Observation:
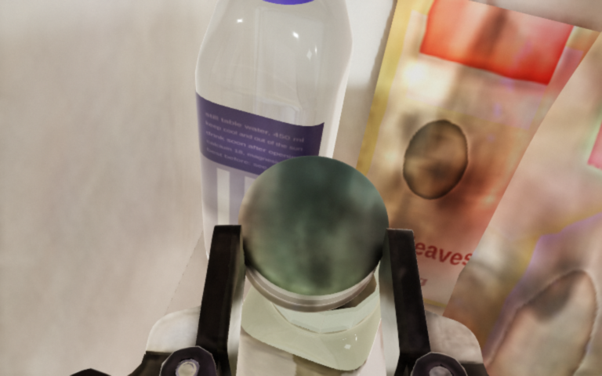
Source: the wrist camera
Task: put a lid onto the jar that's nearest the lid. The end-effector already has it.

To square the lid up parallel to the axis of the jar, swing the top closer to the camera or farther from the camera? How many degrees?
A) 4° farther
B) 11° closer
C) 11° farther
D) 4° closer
C
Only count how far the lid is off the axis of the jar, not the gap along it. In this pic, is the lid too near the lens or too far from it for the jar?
Too far
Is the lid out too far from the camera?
Yes
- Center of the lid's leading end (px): (309, 241)
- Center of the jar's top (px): (327, 258)
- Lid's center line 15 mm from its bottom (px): (312, 221)
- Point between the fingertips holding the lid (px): (312, 247)
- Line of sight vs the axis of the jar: 33°
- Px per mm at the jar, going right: 3.1
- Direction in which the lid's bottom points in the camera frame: [-0.06, 0.47, 0.88]
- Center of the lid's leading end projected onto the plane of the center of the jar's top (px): (307, 252)
